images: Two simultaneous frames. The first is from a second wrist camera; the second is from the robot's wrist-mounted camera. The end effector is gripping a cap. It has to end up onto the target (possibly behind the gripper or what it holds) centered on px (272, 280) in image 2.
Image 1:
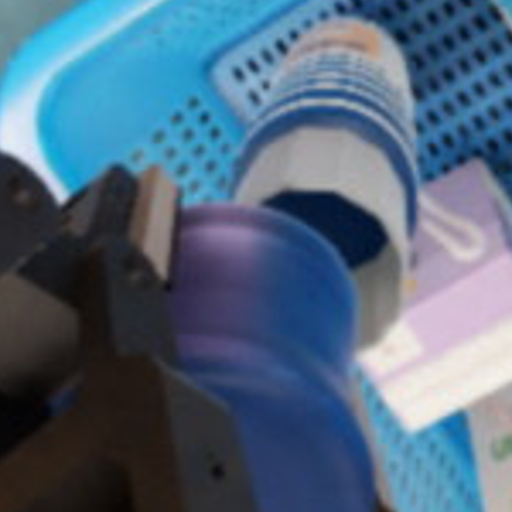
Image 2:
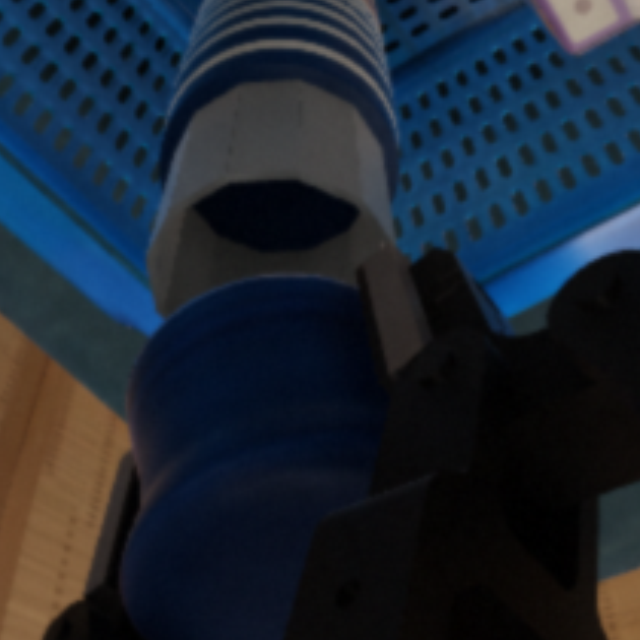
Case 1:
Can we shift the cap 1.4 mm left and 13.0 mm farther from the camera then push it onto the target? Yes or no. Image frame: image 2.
No. That move goes the wrong way. Swing the cap's tail end 10.0° left and 4.7° farther from the camera, pivoting on its leading end. Shift the cap 1.4 mm left and 13.0 mm closer to the camera. Then slide it straight on.
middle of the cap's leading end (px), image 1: [230, 310]
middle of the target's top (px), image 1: [308, 276]
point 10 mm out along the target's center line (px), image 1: [303, 303]
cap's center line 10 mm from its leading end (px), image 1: [223, 350]
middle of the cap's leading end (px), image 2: [275, 400]
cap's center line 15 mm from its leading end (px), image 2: [290, 467]
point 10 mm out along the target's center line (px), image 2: [269, 320]
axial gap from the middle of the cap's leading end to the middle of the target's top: 13.9 mm
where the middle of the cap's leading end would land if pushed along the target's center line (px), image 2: [277, 342]
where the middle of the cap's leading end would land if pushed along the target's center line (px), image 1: [243, 272]
